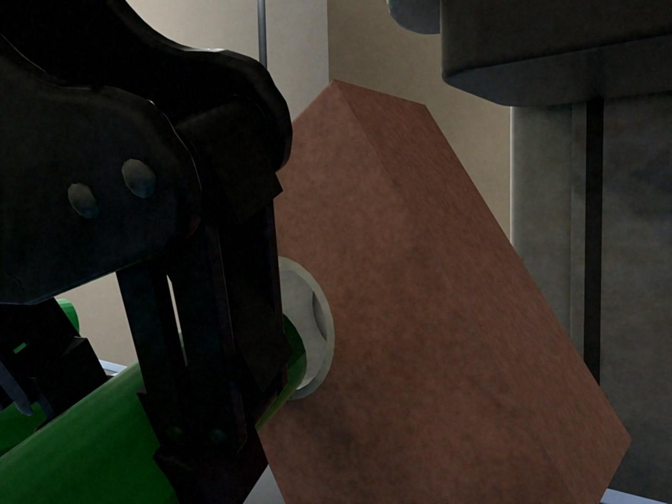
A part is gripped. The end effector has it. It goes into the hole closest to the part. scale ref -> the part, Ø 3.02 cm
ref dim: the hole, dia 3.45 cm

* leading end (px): (255, 347)
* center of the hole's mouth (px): (276, 327)
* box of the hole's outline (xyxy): [233, 265, 326, 390]
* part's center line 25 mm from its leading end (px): (194, 402)
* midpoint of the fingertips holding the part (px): (165, 478)
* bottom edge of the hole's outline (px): (293, 390)
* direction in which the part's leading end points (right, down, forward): [0.43, -0.36, 0.83]
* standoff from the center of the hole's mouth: 8.4 mm
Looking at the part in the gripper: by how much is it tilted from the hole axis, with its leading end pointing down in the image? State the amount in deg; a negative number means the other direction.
-19
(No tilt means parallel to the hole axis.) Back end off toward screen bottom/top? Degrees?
Toward screen bottom, 19°
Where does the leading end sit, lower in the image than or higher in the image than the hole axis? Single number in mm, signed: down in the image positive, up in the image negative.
+3.4
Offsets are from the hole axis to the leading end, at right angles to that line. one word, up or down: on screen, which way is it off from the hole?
down
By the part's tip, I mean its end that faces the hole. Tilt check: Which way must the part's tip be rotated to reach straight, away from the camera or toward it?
The tip must be rotated 4° toward the camera.
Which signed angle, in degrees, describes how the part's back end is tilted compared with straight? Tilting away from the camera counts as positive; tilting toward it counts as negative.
-4°
